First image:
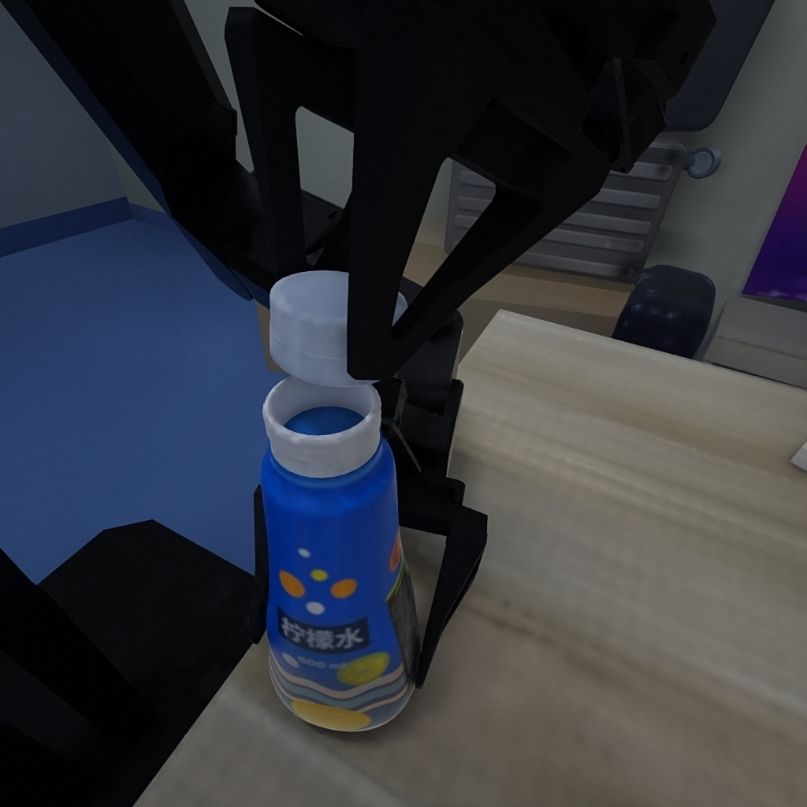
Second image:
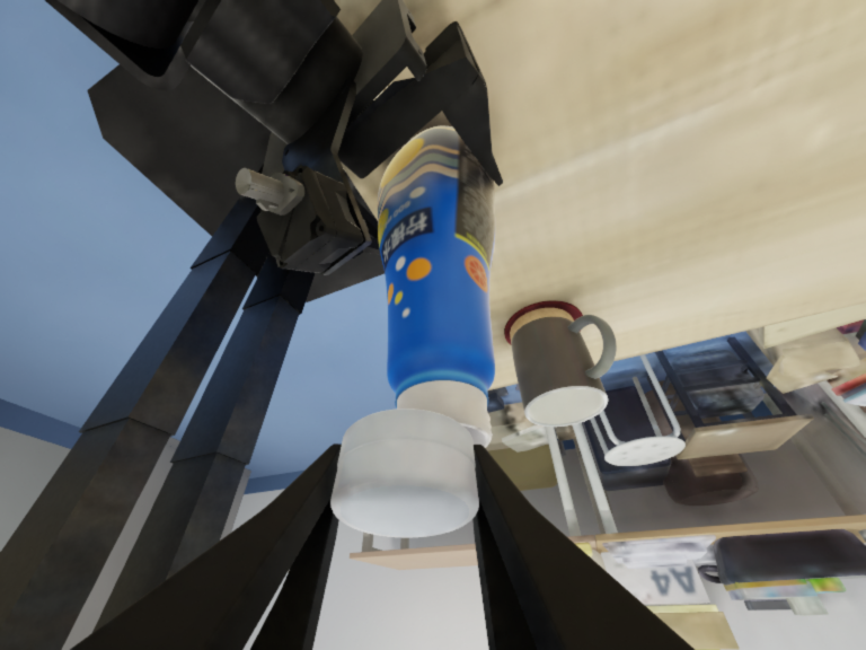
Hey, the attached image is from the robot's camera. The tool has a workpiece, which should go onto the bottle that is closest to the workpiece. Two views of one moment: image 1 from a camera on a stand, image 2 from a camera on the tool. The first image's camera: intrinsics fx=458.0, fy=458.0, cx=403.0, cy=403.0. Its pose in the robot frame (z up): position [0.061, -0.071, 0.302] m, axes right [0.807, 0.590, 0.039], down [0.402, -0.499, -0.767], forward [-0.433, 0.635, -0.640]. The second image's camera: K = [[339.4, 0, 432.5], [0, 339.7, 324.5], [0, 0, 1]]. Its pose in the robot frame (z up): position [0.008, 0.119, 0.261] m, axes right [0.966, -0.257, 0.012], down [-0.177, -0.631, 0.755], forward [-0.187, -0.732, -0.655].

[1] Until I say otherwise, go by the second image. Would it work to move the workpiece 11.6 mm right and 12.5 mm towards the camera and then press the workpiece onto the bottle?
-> No. That move goes the wrong way. Swing the workpiece's back end 8 degrees away from the camera, pivoting on its leading end. Move the workpiece 11.6 mm right and 12.5 mm away from the camera. Then slide it straight on.
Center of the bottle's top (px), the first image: (322, 400)
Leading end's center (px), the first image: (336, 352)
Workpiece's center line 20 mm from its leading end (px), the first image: (341, 293)
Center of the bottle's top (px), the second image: (443, 442)
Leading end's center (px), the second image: (408, 446)
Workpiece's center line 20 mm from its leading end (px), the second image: (405, 513)
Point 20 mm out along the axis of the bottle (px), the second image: (445, 504)
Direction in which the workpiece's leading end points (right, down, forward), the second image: [-0.01, -0.65, 0.76]
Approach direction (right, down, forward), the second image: [-0.01, -0.76, 0.66]
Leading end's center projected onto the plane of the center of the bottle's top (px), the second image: (409, 427)
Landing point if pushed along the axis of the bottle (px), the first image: (337, 368)
